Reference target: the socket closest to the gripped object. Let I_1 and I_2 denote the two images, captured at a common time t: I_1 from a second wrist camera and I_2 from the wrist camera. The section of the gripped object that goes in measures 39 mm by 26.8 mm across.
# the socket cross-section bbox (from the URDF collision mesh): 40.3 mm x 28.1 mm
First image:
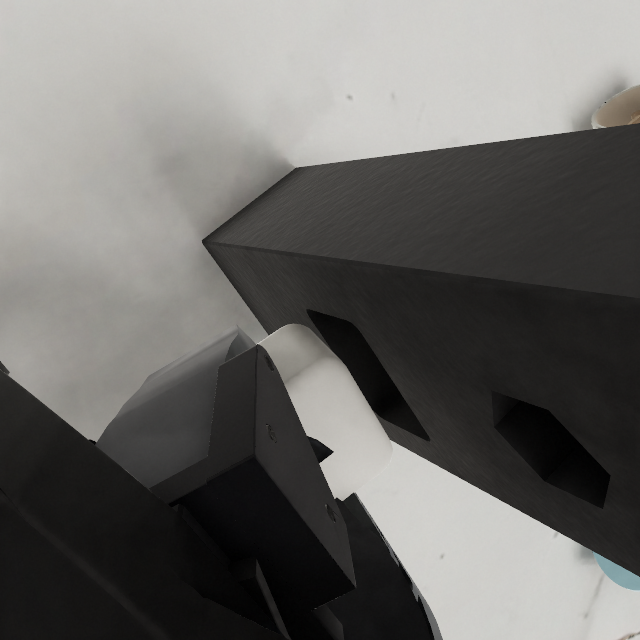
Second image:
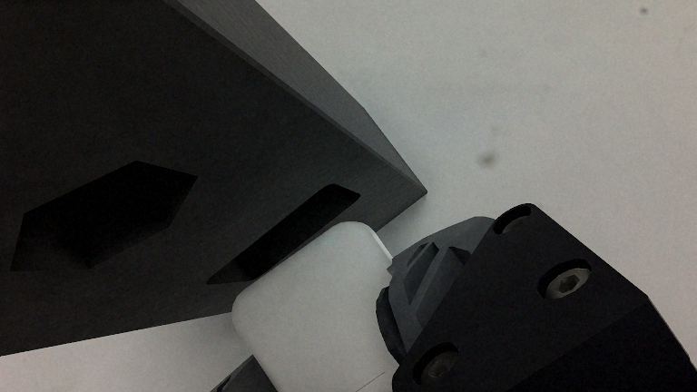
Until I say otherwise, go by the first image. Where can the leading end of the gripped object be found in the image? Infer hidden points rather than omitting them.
x=351, y=385
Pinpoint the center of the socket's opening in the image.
x=366, y=374
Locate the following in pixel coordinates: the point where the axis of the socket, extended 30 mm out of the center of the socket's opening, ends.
x=280, y=453
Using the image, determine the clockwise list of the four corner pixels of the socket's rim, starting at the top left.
x=302, y=307, x=354, y=322, x=434, y=444, x=376, y=415
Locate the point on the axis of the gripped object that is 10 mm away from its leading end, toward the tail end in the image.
x=319, y=408
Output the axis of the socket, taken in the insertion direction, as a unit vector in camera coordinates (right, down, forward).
[0.73, -0.63, 0.27]
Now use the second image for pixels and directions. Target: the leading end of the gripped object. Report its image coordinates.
x=295, y=255
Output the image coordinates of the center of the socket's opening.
x=287, y=237
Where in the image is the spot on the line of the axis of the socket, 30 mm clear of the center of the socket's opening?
x=353, y=337
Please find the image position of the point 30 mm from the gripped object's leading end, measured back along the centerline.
x=363, y=354
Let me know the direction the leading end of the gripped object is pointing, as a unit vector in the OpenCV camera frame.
[-0.57, -0.81, 0.09]
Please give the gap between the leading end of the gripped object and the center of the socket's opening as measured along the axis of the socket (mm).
5.2 mm
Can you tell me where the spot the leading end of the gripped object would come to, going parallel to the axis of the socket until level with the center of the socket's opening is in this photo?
x=285, y=239
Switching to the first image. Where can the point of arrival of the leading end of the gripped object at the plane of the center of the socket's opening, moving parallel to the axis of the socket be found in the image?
x=365, y=372
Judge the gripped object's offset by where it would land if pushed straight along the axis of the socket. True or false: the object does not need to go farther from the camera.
False
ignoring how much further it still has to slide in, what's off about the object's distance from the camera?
it's too close
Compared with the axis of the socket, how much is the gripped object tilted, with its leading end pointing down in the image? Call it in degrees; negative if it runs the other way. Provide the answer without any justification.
7
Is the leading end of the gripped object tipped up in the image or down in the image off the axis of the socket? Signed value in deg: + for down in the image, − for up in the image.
7
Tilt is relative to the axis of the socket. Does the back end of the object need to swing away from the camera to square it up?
No
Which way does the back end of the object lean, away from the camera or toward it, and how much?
Away from the camera, 8 degrees.
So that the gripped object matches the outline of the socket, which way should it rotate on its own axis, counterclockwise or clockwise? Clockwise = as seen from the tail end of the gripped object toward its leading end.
counterclockwise
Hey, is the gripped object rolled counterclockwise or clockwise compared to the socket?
clockwise
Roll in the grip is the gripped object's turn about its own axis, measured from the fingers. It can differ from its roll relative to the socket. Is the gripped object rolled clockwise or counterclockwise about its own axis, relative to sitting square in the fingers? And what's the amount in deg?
clockwise, 7 degrees
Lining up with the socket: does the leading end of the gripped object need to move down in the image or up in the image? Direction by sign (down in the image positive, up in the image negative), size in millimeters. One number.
0.6
